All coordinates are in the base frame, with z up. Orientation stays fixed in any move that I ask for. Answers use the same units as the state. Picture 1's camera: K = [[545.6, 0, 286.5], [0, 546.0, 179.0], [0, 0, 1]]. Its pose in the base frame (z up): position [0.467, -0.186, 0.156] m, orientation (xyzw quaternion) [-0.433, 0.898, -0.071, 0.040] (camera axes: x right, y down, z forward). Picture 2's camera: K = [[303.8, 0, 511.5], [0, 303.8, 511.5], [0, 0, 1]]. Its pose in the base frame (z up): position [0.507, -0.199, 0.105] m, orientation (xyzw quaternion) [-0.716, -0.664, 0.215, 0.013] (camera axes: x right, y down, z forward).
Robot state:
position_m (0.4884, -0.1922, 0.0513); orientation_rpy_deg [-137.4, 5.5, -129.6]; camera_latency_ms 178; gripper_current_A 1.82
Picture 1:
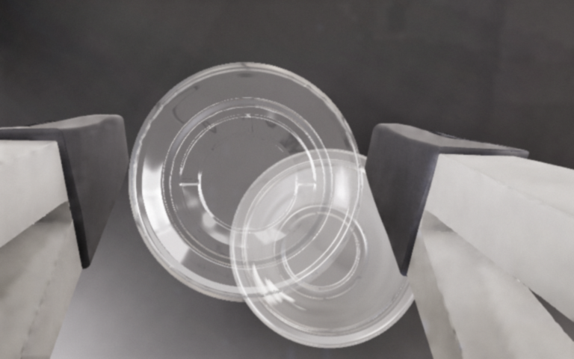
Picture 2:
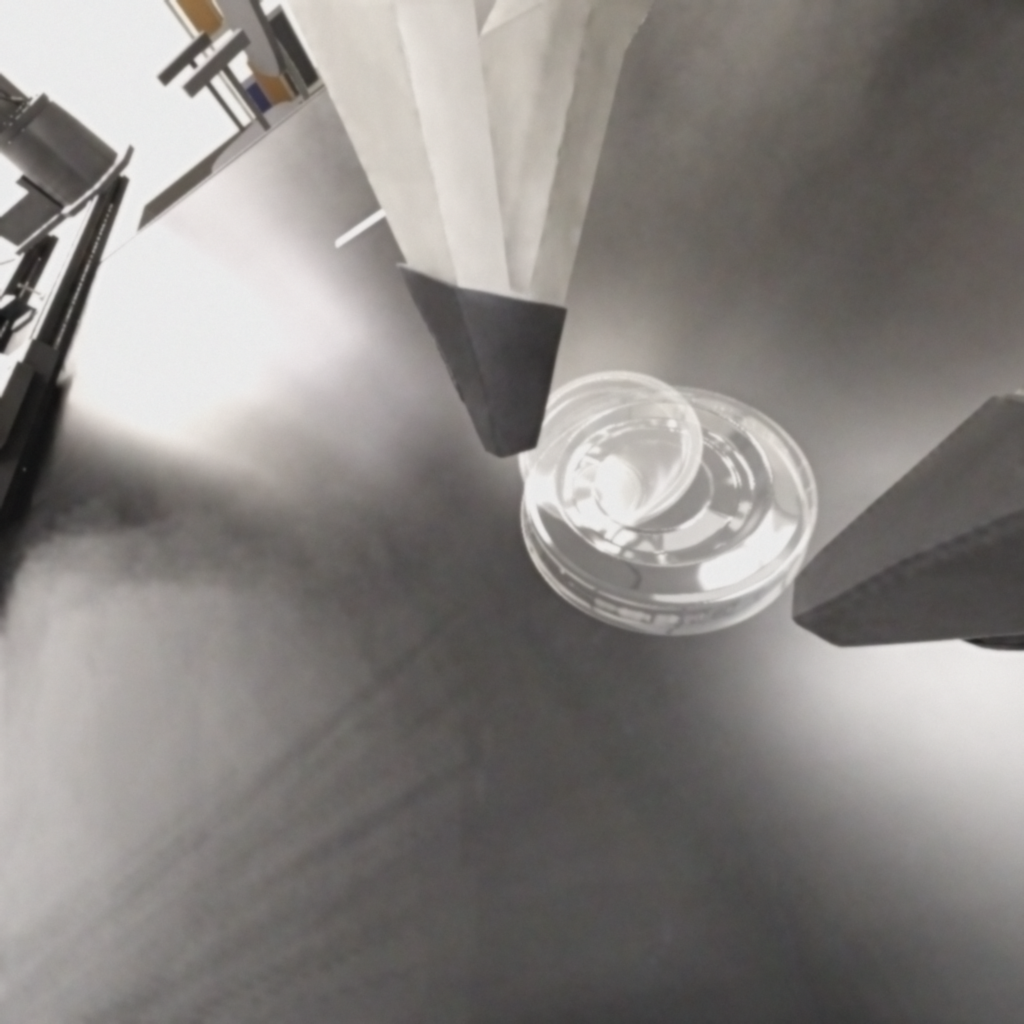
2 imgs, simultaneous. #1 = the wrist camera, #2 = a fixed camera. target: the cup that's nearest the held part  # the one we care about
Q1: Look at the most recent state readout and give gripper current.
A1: 1.82 A
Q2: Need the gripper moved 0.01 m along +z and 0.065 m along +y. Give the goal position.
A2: (0.4884, -0.1272, 0.0613)
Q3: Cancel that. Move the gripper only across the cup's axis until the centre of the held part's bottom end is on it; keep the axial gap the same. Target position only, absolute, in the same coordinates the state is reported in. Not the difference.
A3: (0.4683, -0.1980, 0.0513)
